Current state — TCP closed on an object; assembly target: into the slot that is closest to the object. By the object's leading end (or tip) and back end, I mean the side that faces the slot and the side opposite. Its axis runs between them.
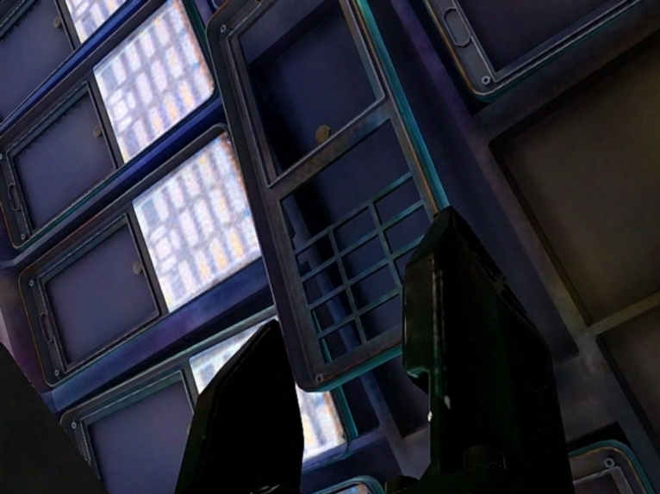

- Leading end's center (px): [327, 142]
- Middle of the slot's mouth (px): [383, 192]
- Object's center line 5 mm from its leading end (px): [315, 136]
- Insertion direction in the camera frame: [0.50, 0.06, 0.86]
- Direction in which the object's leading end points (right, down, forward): [0.64, 0.17, 0.75]
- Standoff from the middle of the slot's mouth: 31 mm
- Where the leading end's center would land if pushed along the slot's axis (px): [376, 160]
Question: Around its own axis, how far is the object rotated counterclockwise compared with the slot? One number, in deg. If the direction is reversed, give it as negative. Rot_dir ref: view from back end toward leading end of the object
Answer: -1
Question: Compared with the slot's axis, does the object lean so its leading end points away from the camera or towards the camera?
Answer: Towards
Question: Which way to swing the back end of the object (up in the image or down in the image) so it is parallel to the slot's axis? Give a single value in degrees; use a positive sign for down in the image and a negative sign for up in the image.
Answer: 3
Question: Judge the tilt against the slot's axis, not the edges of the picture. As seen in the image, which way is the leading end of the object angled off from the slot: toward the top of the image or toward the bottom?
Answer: bottom
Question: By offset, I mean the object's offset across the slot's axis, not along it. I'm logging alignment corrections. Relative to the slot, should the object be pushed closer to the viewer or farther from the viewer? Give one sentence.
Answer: It should be pushed closer to the viewer.
